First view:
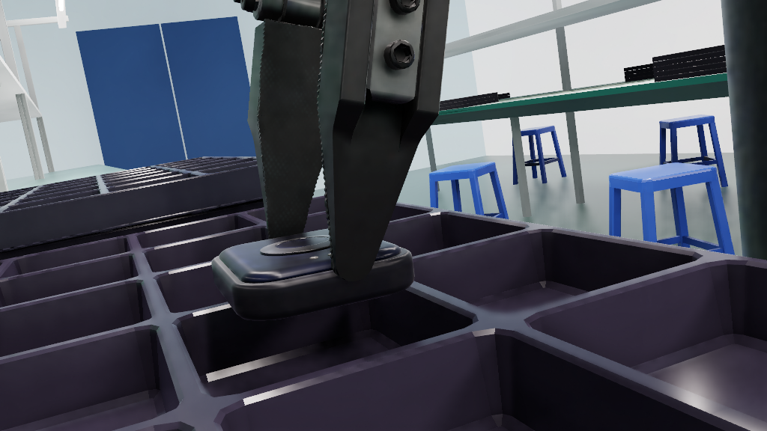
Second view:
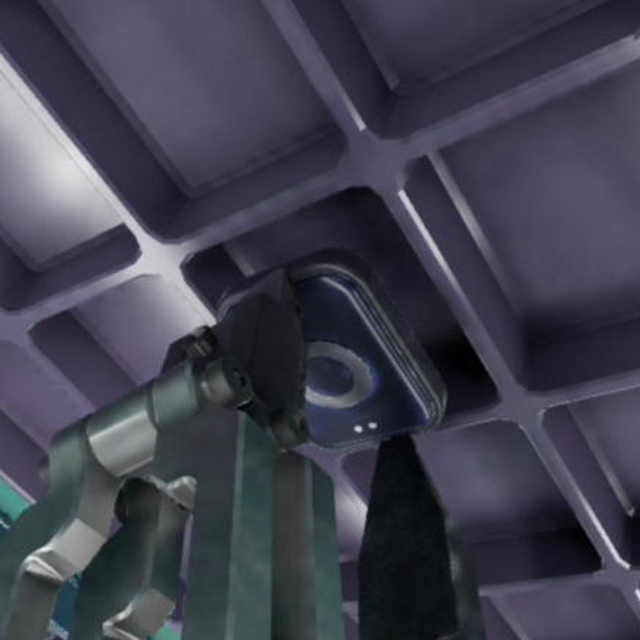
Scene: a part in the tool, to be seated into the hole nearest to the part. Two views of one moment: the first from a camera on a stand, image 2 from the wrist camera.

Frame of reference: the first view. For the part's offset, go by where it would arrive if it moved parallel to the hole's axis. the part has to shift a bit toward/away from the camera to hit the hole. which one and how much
toward, 2.2 mm

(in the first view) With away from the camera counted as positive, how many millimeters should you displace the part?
-2.2 mm

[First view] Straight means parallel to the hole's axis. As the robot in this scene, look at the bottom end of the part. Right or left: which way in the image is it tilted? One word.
left

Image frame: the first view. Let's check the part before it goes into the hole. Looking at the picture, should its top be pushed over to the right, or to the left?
Left

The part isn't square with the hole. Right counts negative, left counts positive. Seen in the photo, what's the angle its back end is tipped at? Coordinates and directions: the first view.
-2°

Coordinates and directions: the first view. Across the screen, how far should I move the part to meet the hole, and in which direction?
1.4 mm to the left

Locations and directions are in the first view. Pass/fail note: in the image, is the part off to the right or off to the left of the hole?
Off to the right

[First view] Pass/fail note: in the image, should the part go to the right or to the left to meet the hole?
To the left
